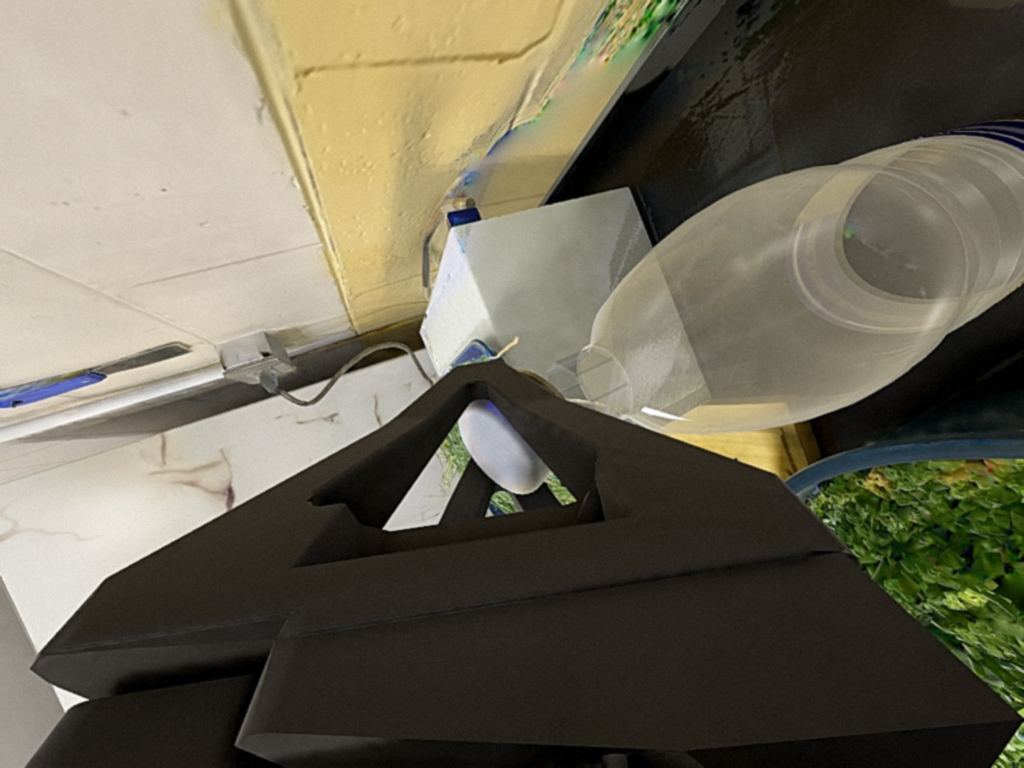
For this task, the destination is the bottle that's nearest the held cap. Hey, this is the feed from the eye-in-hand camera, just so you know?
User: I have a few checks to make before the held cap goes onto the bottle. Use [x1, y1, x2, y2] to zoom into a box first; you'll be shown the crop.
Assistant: [420, 340, 620, 540]
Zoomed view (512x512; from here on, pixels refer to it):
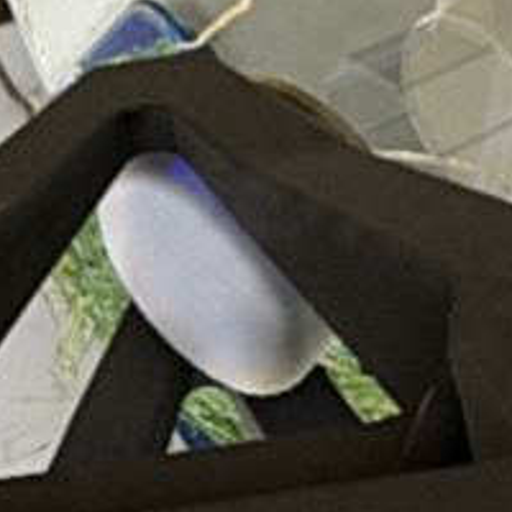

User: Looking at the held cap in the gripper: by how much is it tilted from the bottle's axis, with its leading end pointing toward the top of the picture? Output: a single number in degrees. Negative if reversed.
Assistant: 13

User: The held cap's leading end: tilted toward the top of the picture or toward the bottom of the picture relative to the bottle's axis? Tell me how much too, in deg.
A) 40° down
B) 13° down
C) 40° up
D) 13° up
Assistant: D

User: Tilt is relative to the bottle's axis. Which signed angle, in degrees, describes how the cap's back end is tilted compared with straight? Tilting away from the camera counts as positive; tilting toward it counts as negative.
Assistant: -14°

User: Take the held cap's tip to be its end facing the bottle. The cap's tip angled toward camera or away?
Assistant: away

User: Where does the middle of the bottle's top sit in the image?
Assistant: [378, 154]

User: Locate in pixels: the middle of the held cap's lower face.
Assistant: [293, 196]

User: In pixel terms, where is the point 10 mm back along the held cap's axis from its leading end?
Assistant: [237, 245]

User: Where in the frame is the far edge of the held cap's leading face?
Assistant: [232, 233]

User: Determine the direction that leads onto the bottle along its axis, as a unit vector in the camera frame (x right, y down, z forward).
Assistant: [0.86, -0.37, 0.35]

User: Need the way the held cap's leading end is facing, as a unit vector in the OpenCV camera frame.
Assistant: [0.66, -0.48, 0.58]

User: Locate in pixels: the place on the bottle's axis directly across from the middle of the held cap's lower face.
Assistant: [292, 195]
